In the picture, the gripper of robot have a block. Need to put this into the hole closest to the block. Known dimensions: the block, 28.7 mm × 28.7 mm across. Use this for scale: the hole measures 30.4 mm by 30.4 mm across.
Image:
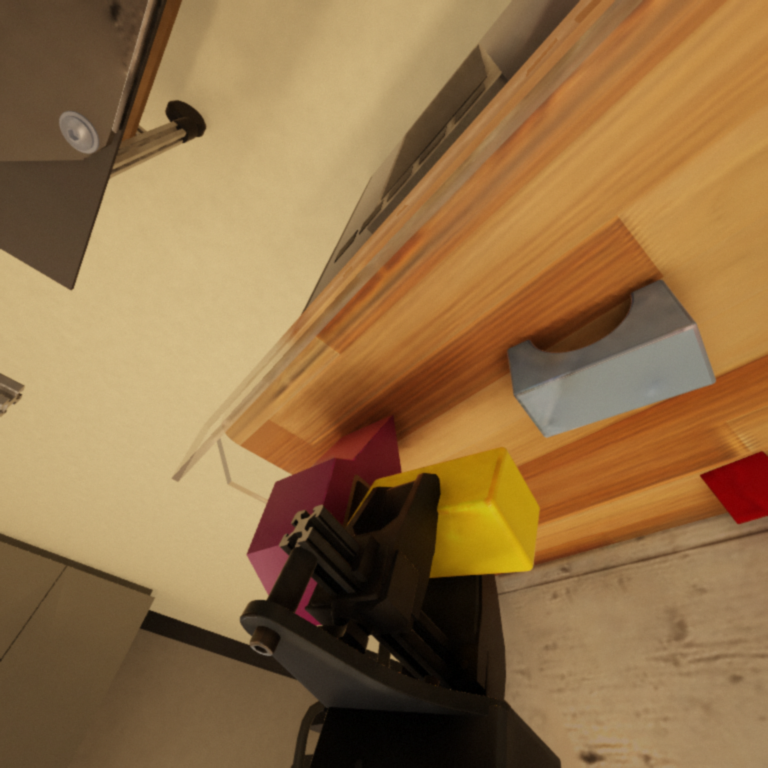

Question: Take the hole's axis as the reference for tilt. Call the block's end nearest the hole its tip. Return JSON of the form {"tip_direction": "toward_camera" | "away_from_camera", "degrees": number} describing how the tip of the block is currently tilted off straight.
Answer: {"tip_direction": "away_from_camera", "degrees": 3.0}
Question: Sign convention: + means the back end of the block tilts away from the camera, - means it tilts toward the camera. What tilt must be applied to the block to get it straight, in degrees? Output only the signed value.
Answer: +3.0
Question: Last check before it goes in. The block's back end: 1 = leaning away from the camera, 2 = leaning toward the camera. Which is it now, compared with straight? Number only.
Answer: 2
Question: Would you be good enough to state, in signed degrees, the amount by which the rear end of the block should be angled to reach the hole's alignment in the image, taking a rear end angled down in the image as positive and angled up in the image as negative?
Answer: -4.0°
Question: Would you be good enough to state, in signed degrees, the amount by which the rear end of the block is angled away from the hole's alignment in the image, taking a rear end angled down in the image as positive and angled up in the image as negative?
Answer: +4.0°
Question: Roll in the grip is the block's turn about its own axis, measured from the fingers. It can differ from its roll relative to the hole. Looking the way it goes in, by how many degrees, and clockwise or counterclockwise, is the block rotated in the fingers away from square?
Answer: It's rotated 7.9° clockwise away from square.
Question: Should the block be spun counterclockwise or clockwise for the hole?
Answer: Counterclockwise
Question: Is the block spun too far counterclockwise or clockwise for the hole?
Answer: Clockwise
